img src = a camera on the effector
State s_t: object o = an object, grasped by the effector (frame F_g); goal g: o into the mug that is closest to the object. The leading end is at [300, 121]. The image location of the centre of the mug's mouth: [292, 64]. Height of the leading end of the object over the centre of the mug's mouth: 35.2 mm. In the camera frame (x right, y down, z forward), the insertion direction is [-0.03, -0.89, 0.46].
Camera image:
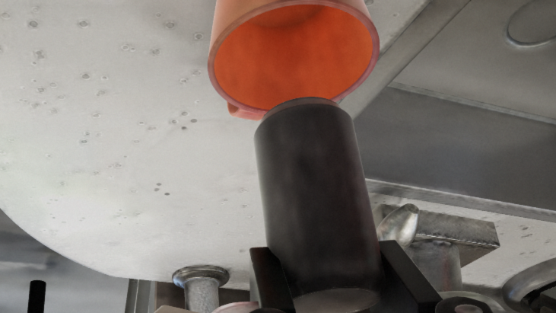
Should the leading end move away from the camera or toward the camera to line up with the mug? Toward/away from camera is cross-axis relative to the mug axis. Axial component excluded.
Away
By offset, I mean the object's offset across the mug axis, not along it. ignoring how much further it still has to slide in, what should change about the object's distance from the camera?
make it farther
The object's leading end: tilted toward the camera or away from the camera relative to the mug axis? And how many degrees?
2 deg toward
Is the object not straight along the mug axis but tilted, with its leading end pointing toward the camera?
Yes
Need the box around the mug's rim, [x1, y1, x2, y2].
[214, 5, 373, 112]
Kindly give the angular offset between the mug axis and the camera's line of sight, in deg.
50
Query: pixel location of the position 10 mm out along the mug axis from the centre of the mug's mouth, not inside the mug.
[295, 88]
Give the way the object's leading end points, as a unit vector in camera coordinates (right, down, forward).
[-0.06, -0.90, 0.44]
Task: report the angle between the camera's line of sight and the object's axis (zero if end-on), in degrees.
57
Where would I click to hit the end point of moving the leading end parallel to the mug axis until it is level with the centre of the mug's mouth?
[288, 29]
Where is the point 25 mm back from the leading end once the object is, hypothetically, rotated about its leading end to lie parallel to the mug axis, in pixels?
[310, 198]
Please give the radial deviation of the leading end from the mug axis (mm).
16.9
